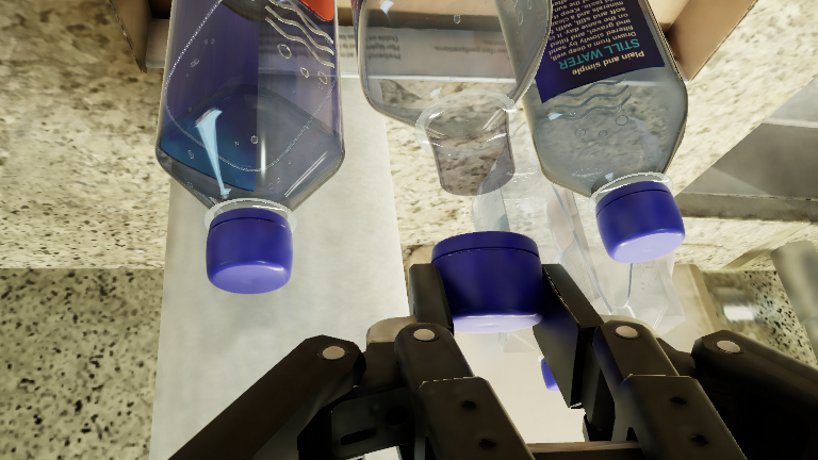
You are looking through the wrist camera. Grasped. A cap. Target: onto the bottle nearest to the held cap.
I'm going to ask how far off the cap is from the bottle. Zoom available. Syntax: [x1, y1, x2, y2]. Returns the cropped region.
[320, 110, 610, 400]
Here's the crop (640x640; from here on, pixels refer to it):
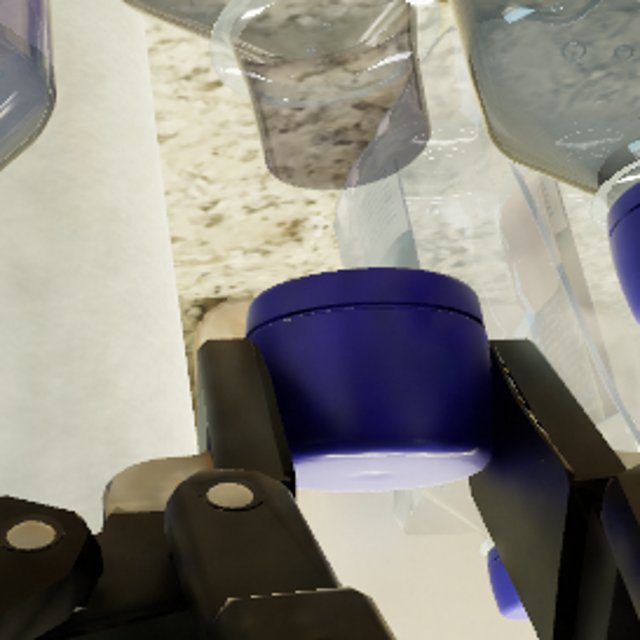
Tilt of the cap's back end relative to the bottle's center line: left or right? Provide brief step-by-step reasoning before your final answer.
Leading end at (361, 302)
20 mm back along its center line: (371, 459)
If it were straight, that would be at (391, 451)
The difference has a component of 21.7 px left
At about 8.35 px/mm, that's 21.7 / 8.35 = 2.6 mm
Its back end leans asin(2.6 / 20) = 7° that way, so its leading end points right
Answer: left
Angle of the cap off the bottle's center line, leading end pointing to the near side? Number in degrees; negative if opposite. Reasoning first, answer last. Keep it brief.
If it were straight, the cap would be seen about 65° from end-on
It's seen about 73° from end-on
Its back end leans 73 - 65 = 8° to the far side, so its leading end points to the near side
Answer: 8
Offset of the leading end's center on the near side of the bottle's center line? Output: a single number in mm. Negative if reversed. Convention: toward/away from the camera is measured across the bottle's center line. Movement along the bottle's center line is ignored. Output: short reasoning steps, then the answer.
Leading end at (361, 302), bottle at (347, 146)
Gap along the axis ≈ 24.7 mm
Pushed straight on, it lands at (329, 140)
Its miss has a component of 9.7 px to the near side
Scale that way ≈ 3.93 px/mm
Offset = 9.7 / 3.93 = 2.5 mm
Answer: 2.5
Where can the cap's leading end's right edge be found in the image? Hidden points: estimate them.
(479, 294)
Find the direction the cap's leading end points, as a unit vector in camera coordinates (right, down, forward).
[-0.02, -0.95, 0.32]
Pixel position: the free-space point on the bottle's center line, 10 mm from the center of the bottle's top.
(360, 209)
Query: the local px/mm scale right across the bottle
7.4
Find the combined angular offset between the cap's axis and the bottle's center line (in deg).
11
